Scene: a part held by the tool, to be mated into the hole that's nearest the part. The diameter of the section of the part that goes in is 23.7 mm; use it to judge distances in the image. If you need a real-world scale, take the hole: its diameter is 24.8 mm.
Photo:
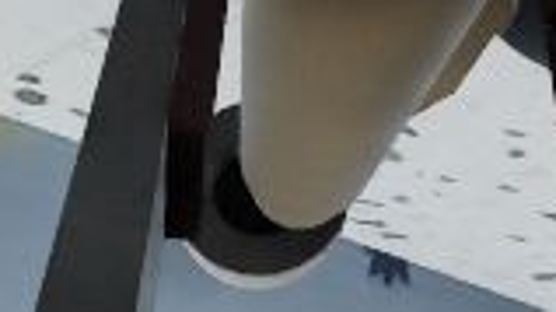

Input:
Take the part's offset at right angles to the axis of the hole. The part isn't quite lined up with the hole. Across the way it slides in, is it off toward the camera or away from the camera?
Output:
toward
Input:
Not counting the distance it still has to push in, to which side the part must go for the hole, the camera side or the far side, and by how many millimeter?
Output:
To the far side, 2.7 mm.
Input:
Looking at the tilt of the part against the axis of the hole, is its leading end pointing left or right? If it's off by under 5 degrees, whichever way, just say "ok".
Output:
ok
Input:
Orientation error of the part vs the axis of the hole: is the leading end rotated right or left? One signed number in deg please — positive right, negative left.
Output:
-4
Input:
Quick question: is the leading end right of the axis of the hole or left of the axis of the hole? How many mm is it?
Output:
8.8 mm right
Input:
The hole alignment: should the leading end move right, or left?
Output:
left
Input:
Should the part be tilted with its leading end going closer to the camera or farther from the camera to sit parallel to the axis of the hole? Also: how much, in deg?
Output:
1 degree closer
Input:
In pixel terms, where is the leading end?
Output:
(298, 181)
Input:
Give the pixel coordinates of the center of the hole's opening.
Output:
(261, 183)
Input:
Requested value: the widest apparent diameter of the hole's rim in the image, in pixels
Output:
102
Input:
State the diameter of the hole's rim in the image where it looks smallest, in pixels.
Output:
99
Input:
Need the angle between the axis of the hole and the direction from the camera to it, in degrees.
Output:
16
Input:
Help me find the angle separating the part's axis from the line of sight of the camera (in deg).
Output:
16
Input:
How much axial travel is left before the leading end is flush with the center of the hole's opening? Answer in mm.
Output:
Hard to tell from this far: roughly 0 to 16 mm. A closer look would help.
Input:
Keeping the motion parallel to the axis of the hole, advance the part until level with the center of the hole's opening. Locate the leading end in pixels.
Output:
(297, 194)
